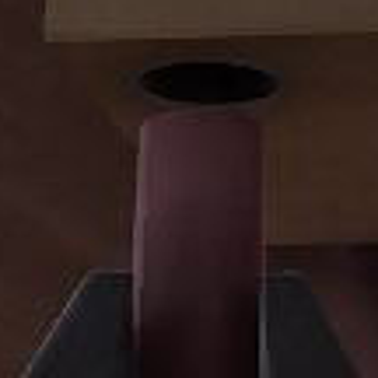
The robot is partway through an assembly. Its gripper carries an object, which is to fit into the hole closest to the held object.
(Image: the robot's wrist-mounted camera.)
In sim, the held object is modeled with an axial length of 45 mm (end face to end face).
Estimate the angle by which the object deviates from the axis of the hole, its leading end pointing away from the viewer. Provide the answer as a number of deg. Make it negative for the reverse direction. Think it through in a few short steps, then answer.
If it were straight, the object would be seen about 75° from end-on
It's seen about 69° from end-on
Its rear end leans 75 - 69 = 6° toward the viewer, so its leading end points away from the viewer
Answer: 6
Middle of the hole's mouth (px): [208, 84]
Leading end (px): [202, 131]
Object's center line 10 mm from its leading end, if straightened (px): [197, 261]
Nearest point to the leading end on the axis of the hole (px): [207, 136]
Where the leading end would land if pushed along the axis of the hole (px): [204, 78]
